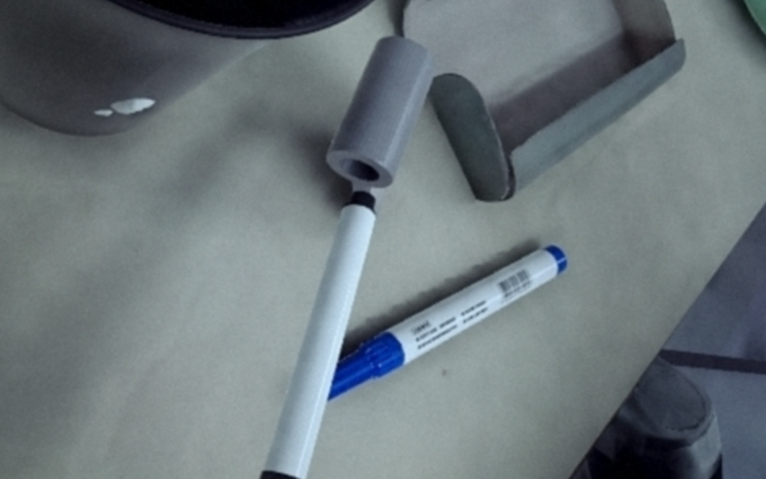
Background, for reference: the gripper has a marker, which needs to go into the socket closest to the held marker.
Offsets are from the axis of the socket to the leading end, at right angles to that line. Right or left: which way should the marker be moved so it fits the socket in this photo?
left
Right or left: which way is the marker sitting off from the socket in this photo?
right
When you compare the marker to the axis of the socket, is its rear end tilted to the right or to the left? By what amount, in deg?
Right, 5°
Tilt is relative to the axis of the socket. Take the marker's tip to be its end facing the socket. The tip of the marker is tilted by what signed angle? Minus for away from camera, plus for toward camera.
-10°
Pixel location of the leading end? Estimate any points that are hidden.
(363, 197)
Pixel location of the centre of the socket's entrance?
(359, 170)
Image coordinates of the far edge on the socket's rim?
(356, 177)
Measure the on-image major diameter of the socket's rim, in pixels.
43 px
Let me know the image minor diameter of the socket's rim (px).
17 px
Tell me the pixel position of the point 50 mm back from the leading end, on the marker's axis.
(312, 376)
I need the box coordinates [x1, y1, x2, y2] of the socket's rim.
[339, 158, 379, 181]
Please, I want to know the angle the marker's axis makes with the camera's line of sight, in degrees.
59°
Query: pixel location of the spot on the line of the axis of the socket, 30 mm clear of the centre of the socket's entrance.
(319, 268)
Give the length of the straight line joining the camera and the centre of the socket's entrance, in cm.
17.9 cm
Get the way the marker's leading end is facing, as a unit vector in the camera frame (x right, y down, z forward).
[0.20, -0.80, 0.56]
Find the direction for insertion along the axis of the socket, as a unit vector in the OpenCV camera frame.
[0.32, -0.85, 0.41]
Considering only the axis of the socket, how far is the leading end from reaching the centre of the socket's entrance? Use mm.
7 mm
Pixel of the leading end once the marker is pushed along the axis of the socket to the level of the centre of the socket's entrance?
(372, 174)
